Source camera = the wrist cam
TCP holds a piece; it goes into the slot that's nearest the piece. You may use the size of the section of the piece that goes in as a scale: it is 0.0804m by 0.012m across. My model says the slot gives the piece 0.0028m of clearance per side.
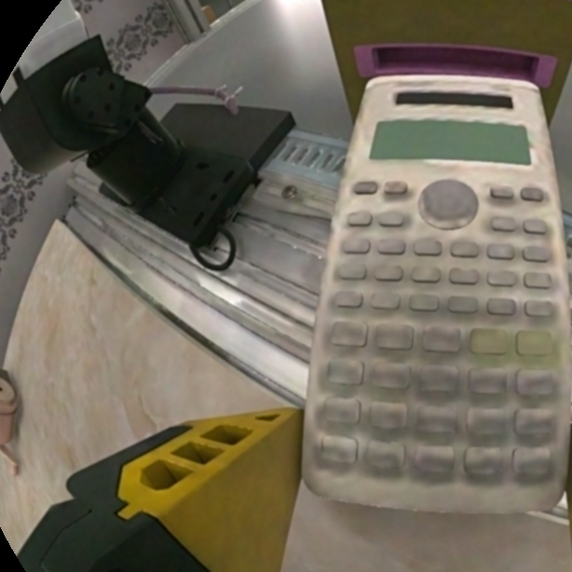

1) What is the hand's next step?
It's lined up and straight, so push it straight in.
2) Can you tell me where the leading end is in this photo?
(453,84)
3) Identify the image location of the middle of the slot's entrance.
(455,61)
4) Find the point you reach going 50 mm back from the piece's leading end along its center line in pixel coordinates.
(450,155)
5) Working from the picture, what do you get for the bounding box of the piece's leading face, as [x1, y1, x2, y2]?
[374, 75, 532, 99]
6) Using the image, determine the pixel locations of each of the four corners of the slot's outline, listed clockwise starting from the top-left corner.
(370,47), (540,57), (533,82), (374,73)
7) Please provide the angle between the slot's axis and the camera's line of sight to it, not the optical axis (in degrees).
31°
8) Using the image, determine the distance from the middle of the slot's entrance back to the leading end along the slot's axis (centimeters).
2.05 cm
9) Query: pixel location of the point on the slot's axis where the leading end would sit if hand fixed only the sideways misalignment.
(453,81)
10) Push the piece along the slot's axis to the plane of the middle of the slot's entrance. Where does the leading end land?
(454,63)
